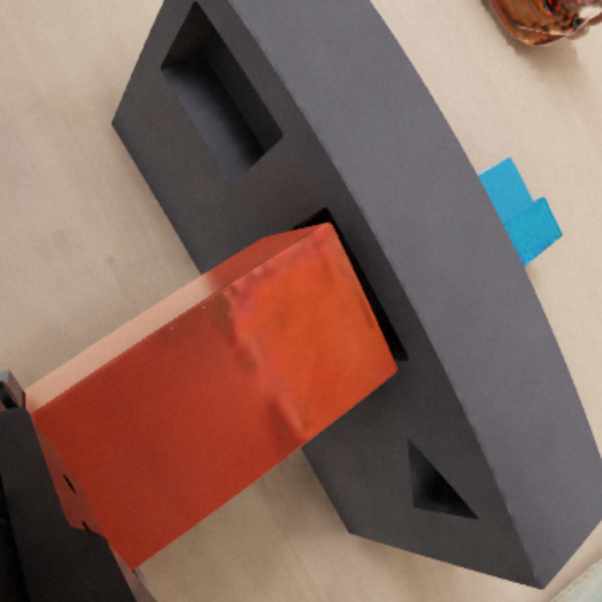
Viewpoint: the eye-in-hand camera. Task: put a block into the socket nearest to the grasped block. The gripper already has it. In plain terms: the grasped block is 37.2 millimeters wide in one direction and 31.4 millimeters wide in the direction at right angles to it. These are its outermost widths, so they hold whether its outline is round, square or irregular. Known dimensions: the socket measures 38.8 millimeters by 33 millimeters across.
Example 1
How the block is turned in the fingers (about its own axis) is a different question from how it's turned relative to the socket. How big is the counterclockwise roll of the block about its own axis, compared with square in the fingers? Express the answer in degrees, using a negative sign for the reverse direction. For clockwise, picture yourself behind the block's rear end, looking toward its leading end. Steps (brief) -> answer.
Across its leading end, its midline runs from [295, 228] to [362, 363]
Square in the fingers, that would run from [296, 228] to [361, 363]
So it's rolled about 1° counterclockwise
So: 1
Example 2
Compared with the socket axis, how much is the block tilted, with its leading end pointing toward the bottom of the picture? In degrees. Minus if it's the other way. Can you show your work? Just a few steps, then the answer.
Leading end at [330, 297]
50 mm back along its center line: [156, 417]
If it were straight, that would be at [153, 410]
The difference has a component of 7.5 px toward the bottom of the picture
At about 4.74 px/mm, that's 7.5 / 4.74 = 1.6 mm
Its rear end leans asin(1.6 / 50) = 2° that way, so its leading end points toward the top of the picture
So: -2
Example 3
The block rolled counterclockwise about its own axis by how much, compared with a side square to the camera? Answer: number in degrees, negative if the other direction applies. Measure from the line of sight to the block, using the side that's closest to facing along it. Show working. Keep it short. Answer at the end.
Across its leading end, its midline runs from [295, 228] to [362, 363]
Square to the camera, that would run from [285, 233] to [374, 362]
So it's rolled about 17° clockwise
So: -17
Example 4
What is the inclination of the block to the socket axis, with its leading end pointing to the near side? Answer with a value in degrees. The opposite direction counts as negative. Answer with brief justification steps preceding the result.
If it were straight, the block would be seen about 59° from end-on
It's seen about 62° from end-on
Its rear end leans 62 - 59 = 3° to the far side, so its leading end points to the near side
So: 3
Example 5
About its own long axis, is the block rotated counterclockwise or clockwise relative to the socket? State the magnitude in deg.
clockwise, 9°
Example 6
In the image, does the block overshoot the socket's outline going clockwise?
Yes.
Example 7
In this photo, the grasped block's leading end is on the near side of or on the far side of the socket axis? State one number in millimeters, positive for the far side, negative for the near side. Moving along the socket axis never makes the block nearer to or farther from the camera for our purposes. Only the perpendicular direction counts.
-2.6
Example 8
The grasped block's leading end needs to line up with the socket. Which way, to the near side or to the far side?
far side
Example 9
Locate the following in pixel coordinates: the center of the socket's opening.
[333, 296]
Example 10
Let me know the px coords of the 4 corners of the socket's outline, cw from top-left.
[266, 244], [326, 206], [410, 360], [337, 370]
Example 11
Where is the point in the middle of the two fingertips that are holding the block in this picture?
[31, 491]
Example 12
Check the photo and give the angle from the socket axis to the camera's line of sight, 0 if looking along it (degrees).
59°
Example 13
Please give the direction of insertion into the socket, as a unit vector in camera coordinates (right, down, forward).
[0.80, -0.52, 0.30]
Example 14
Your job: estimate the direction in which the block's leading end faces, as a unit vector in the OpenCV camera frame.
[0.80, -0.55, 0.25]
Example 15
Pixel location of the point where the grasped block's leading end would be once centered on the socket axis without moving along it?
[326, 300]
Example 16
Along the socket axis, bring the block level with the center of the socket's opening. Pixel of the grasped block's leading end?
[337, 293]
